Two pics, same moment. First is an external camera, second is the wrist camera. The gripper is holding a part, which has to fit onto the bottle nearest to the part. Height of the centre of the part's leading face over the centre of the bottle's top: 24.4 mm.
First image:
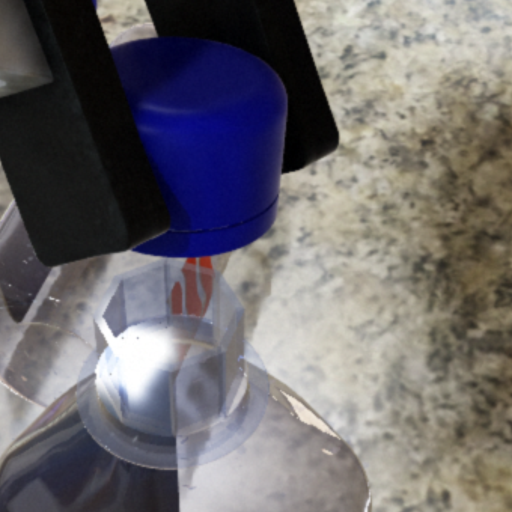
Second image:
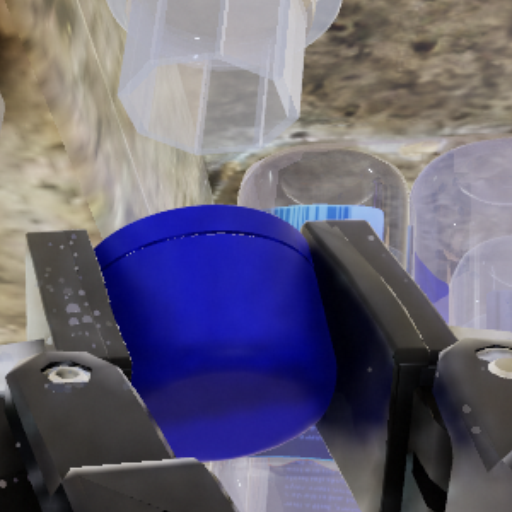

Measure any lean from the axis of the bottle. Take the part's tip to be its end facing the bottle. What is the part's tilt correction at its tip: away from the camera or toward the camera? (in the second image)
The tip needs 6° toward the camera.
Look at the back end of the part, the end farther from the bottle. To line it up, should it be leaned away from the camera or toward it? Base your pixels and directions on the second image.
Away
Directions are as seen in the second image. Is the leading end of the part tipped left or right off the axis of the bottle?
Left
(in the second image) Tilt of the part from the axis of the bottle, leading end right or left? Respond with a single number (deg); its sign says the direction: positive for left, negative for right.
13
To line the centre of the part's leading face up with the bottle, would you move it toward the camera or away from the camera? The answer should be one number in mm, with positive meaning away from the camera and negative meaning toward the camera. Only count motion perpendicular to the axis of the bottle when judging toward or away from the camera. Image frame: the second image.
-1.9
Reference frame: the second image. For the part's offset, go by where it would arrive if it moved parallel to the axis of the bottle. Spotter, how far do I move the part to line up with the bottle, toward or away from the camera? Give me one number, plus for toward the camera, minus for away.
+1.9 mm
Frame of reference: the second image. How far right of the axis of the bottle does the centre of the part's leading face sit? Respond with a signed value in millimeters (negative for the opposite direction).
0.6
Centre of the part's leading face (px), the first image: (175, 204)
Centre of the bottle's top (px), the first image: (169, 312)
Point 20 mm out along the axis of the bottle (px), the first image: (164, 222)
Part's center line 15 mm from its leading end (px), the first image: (180, 108)
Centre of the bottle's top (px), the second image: (207, 106)
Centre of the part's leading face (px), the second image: (192, 273)
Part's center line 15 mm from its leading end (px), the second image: (209, 376)
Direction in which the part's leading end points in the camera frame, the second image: [-0.02, -0.81, 0.58]
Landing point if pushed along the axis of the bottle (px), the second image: (210, 115)
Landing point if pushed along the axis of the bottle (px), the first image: (180, 316)
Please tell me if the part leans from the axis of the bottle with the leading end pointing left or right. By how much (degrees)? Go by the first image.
Left, 4°
